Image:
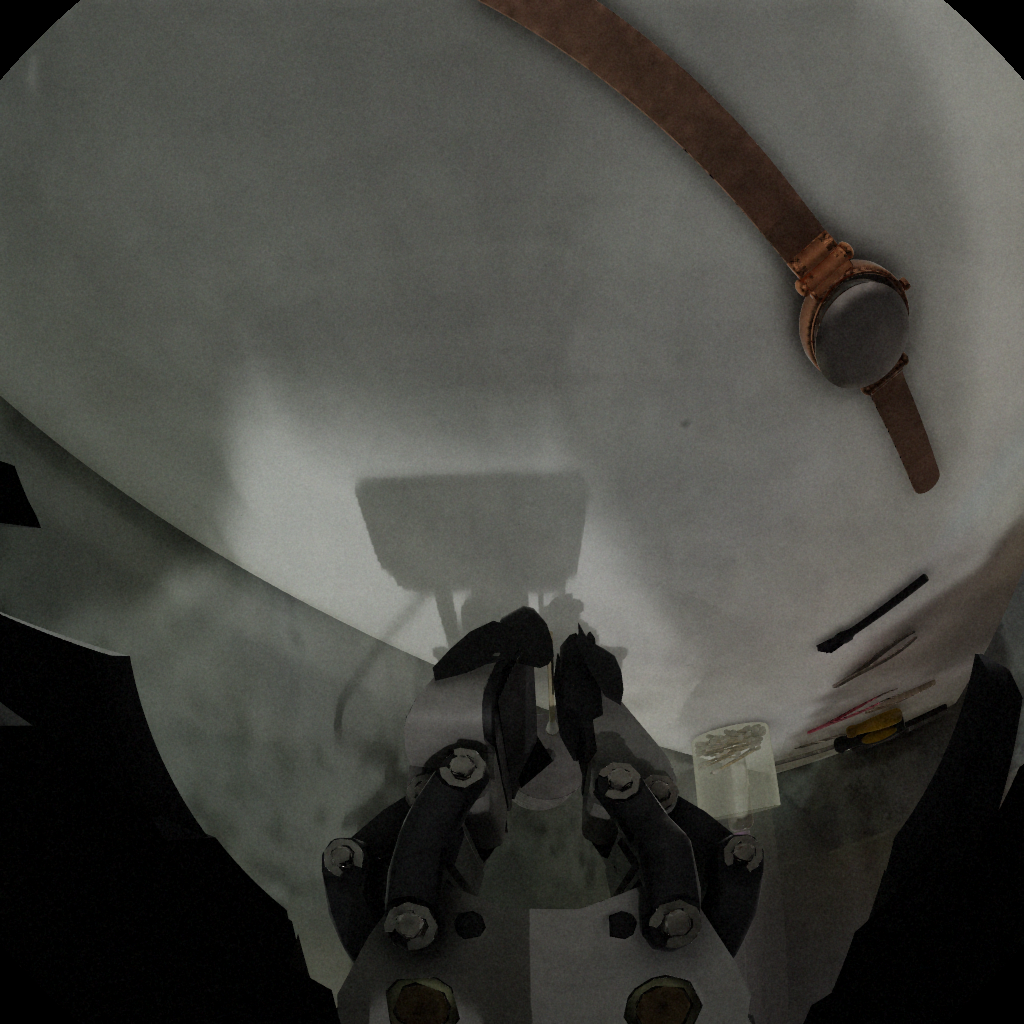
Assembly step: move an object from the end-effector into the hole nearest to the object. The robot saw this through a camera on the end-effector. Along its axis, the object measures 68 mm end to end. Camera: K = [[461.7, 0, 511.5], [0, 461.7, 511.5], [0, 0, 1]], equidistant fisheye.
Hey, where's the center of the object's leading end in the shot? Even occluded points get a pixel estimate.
(552, 734)

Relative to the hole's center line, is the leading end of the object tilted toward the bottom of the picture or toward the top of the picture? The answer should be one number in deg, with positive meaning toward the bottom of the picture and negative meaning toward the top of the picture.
10

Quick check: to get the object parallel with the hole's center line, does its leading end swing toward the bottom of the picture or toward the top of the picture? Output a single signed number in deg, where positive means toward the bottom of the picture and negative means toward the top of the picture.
-10

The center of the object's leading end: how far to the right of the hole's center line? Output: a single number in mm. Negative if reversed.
0

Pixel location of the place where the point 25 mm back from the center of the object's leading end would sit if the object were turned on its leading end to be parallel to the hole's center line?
(559, 716)

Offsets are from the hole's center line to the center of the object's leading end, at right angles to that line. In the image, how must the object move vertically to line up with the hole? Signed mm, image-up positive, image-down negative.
-5 mm

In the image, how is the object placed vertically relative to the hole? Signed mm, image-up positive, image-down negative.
+5 mm

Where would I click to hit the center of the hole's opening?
(547, 755)

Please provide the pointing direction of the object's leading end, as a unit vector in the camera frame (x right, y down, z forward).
[0.08, 0.79, 0.61]

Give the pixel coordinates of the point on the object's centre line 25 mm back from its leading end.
(551, 705)
